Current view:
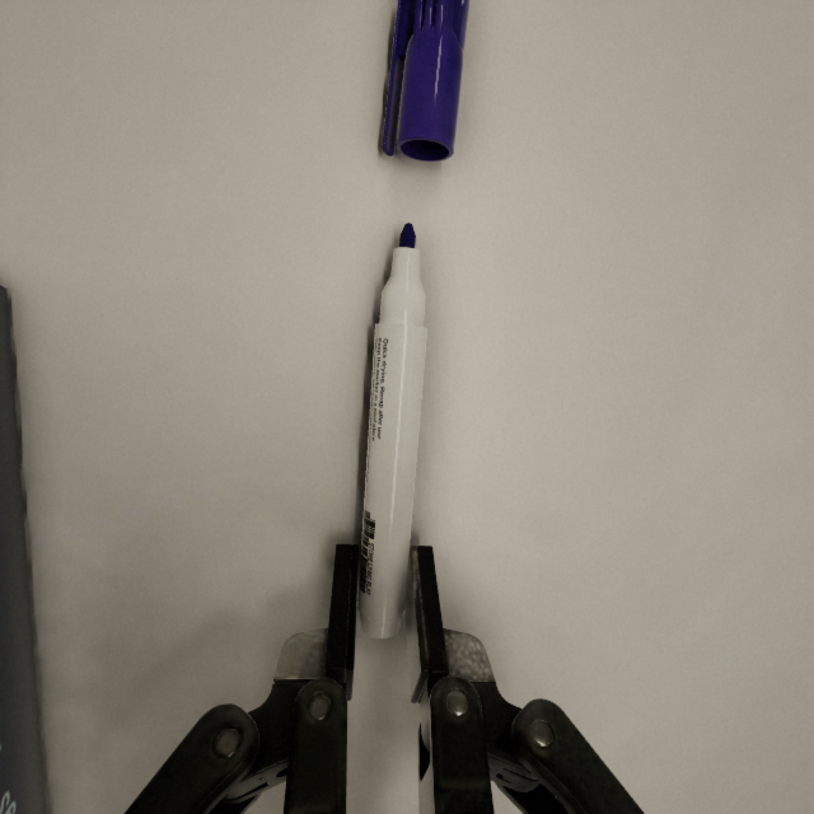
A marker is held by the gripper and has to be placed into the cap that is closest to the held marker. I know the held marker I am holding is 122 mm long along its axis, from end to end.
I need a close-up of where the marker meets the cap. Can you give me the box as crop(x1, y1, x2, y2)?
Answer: crop(330, 110, 590, 370)
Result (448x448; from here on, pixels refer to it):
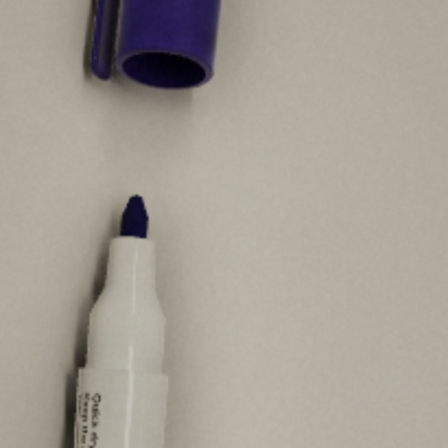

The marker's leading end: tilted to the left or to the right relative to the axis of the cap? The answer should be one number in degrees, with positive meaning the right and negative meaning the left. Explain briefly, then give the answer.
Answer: Leading end at [136, 194]
30 mm back along its center line: [123, 381]
If it were straight, that would be at [117, 381]
The difference has a component of 5.5 px to the right
At about 5.96 px/mm, that's 5.5 / 5.96 = 0.9 mm
Its tail end leans asin(0.9 / 30) = 2° that way, so its leading end points to the left
Final answer: -2

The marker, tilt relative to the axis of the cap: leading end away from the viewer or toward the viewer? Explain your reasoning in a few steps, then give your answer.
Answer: If it were straight, the marker would be seen about 77° from end-on
It's seen about 75° from end-on
Its tail end leans 77 - 75 = 2° toward the viewer, so its leading end points away from the viewer
Final answer: Away

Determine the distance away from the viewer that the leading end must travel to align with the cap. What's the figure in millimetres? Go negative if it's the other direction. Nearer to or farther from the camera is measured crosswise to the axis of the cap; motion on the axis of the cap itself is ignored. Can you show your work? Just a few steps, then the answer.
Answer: Leading end at [136, 194], cap at [164, 70]
Gap along the axis ≈ 18.7 mm
Pushed straight in, it lands at [149, 70]
Its miss has a component of 0.8 px away from the viewer
Scale that way ≈ 2.61 px/mm
Offset = 0.8 / 2.61 = 0.3 mm
Final answer: -0.3

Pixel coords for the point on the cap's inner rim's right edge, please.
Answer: [205, 75]

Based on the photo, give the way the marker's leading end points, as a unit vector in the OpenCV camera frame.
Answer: [0.07, -0.99, -0.13]

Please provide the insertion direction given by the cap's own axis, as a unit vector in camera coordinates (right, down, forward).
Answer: [0.11, -0.98, -0.16]

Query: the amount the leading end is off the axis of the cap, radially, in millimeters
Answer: 2.3 mm
